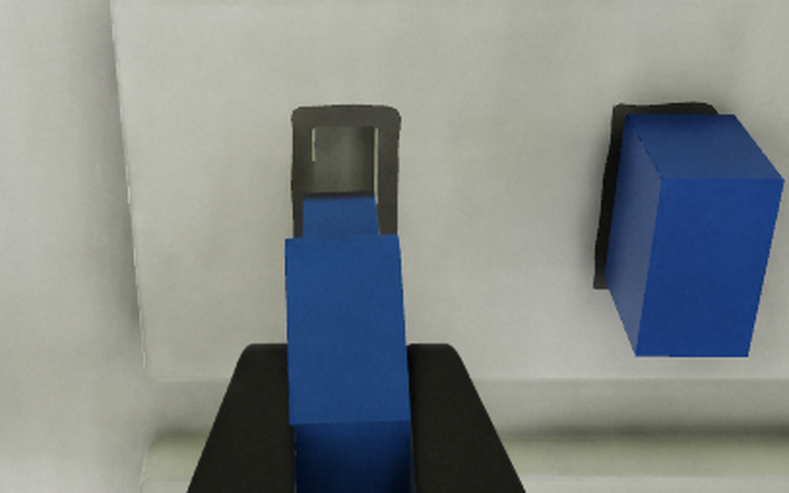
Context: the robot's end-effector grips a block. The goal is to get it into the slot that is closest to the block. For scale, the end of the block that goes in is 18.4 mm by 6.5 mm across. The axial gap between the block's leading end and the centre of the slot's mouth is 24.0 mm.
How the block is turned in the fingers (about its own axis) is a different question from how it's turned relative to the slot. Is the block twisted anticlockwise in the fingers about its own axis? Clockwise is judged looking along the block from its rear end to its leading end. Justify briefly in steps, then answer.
Across its leading end, its midline runs from x=307, y=276 to x=376, y=274
Square in the fingers, that would run from x=307, y=275 to x=376, y=274
So it's rolled about 2° anticlockwise
=> Yes

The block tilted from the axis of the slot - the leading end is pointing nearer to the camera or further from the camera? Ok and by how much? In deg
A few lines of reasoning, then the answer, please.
If it were straight, the block would be seen about 31° from end-on
It's seen about 35° from end-on
Its rear end leans 35 - 31 = 4° further from the camera, so its leading end points nearer to the camera
=> 4° nearer

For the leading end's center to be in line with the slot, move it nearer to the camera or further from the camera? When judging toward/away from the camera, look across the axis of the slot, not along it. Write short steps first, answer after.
Leading end at x=341, y=275, slot at x=345, y=203
Gap along the axis ≈ 24.0 mm
Pushed straight in, it lands at x=340, y=165
Its miss has a component of 37.9 px nearer to the camera
Scale that way ≈ 7.83 px/mm
Offset = 37.9 / 7.83 = 4.8 mm
=> Further

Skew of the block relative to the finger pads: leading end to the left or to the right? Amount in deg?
0°

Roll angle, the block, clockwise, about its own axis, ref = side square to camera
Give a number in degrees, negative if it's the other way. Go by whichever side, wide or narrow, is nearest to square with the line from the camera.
1

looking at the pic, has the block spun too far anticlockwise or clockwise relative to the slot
anticlockwise
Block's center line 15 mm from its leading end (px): x=346, y=376
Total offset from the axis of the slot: 4.9 mm
